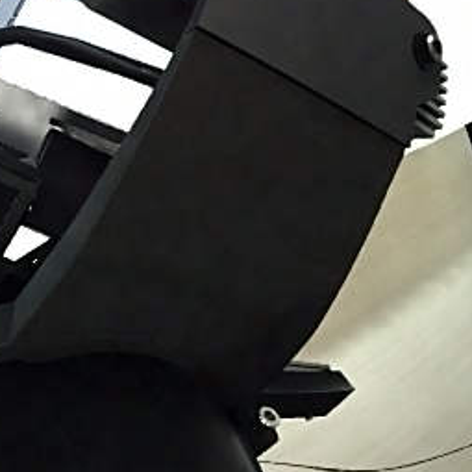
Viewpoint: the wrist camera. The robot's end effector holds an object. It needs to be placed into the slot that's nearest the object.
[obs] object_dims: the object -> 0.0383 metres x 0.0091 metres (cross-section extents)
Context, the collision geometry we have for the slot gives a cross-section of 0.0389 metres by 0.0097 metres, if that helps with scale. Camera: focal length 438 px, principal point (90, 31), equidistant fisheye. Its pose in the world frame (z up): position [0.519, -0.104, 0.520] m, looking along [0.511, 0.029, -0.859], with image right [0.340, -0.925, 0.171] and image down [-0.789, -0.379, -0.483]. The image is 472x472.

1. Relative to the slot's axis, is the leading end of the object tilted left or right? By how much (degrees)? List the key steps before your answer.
Leading end at (90, 149)
30 mm back along its center line: (65, 216)
If it were straight, that would be at (63, 217)
The difference has a component of 1.0 px right
At about 2.61 px/mm, that's 1.0 / 2.61 = 0.4 mm
Its rear end leans asin(0.4 / 30) = 1° that way, so its leading end points left
=> 1 deg left
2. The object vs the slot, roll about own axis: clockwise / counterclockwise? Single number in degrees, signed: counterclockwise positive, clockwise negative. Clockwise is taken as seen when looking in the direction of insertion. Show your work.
Across its leading end, its midline runs from (48, 129) to (130, 168)
Matched to the slot, that would run from (47, 131) to (133, 166)
So it's rolled about 9° clockwise
=> -9
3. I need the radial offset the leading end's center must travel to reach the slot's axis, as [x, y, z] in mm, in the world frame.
[0.0, 0.3, 4.5]
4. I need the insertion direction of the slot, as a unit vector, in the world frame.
[1.00, 0.00, 0.00]
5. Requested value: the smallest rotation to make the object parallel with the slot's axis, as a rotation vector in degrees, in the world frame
[0, -7, 0]
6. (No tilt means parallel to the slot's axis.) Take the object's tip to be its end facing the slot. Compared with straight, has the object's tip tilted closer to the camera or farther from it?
Farther from the camera.
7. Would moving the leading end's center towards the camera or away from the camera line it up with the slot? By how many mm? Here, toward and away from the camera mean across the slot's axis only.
Hard to tell from this view: probably between 13.0 mm towards and 3.0 mm towards. A closer look or another angle would help.
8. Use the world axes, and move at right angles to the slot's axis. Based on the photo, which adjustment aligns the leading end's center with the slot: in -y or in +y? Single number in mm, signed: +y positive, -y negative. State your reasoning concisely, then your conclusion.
Move right ≈ 0.1 mm, along [0.00, -1.00, 0.08]
Move away from the camera ≈ -4.5 mm, along [0.00, -0.08, -1.00]
y: 0.1 × -1.0 + -4.5 × -0.08 = 0.3 mm
=> 0.3
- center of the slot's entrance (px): (94, 138)
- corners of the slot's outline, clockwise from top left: (51, 116), (142, 153), (135, 158), (48, 123)
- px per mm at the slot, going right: 2.5
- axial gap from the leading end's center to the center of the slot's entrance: 3.5 mm
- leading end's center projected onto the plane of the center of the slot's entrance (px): (93, 141)
